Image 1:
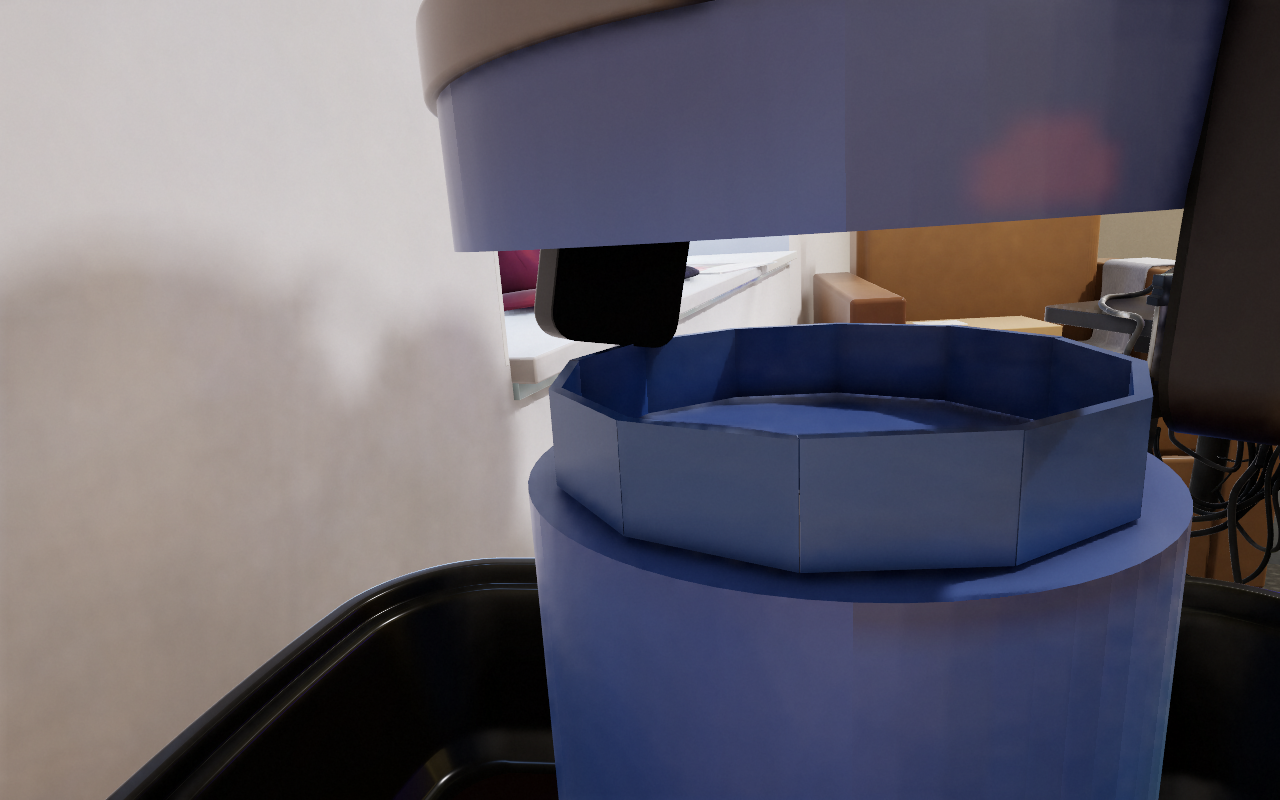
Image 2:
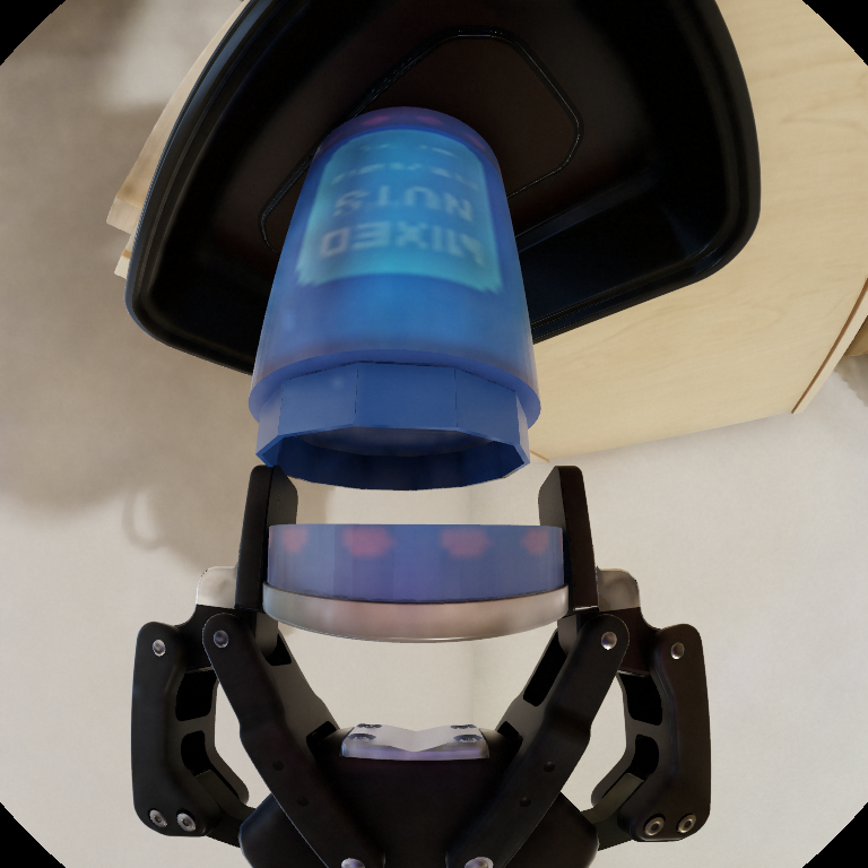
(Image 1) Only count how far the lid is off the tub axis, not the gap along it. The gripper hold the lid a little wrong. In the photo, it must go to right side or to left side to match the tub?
Right side
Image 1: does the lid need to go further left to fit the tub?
no
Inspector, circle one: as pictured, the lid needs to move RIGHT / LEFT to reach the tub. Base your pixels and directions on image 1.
Right
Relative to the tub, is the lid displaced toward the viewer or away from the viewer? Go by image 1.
Toward the viewer
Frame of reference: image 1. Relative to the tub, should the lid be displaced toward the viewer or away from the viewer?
Away from the viewer
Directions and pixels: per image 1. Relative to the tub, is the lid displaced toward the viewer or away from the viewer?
Toward the viewer
